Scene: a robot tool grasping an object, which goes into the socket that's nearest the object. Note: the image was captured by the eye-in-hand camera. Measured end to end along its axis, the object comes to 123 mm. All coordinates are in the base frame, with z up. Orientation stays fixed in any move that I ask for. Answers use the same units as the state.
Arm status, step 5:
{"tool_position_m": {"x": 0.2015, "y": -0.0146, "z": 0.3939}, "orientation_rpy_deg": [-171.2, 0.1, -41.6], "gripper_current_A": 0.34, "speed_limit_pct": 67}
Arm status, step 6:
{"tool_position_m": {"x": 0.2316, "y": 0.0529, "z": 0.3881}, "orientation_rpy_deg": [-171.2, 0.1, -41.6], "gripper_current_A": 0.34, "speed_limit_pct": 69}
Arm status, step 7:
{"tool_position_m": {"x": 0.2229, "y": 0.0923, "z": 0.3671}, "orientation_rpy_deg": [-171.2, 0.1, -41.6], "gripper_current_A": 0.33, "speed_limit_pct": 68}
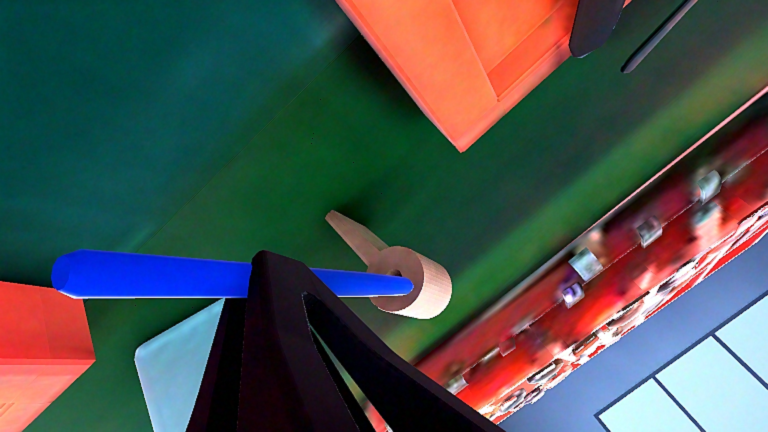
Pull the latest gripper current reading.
0.33 A
